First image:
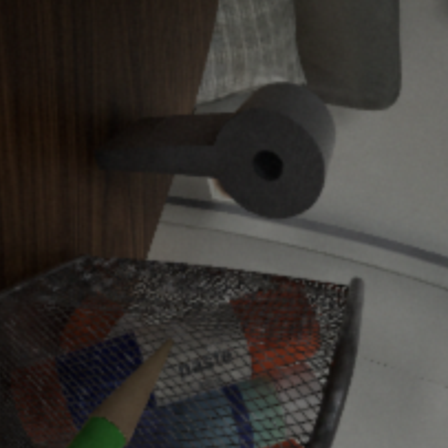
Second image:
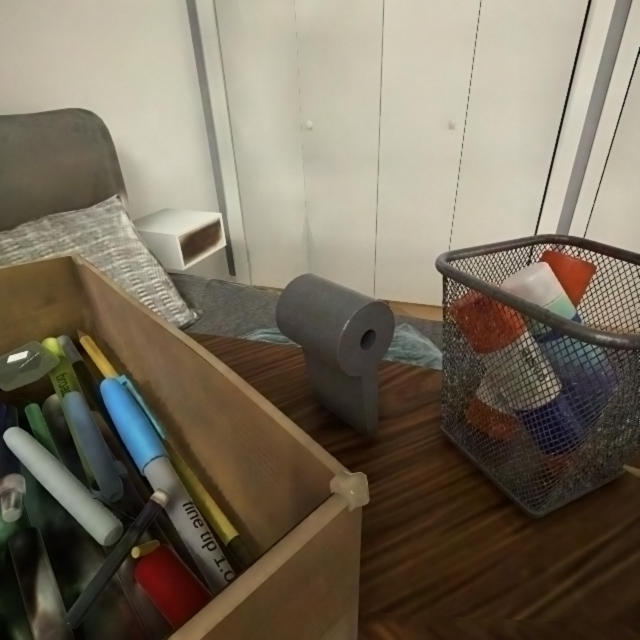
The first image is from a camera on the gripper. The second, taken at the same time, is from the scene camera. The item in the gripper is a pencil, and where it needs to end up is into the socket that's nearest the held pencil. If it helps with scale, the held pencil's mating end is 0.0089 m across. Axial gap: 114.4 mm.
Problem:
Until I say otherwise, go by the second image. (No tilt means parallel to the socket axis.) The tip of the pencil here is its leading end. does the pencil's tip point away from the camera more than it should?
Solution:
no

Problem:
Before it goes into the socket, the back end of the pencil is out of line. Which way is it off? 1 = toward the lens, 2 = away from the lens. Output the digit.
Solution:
2

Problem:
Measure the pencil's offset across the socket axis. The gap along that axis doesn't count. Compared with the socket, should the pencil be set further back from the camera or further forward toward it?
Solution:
Further back

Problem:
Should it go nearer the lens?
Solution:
No
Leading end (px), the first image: (171, 340)
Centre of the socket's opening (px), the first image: (267, 165)
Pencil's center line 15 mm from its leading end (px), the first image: (134, 392)
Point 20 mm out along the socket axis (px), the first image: (257, 184)
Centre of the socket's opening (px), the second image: (368, 339)
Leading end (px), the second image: (623, 465)
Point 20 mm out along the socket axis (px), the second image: (398, 355)
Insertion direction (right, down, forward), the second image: [-0.64, -0.34, 0.69]
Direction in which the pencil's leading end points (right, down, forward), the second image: [-0.77, -0.38, 0.51]
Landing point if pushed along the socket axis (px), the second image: (366, 336)
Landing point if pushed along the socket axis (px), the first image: (274, 163)

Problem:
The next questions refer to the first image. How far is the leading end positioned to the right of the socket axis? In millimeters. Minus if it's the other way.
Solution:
2.0

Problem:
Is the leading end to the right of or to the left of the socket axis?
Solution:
Right
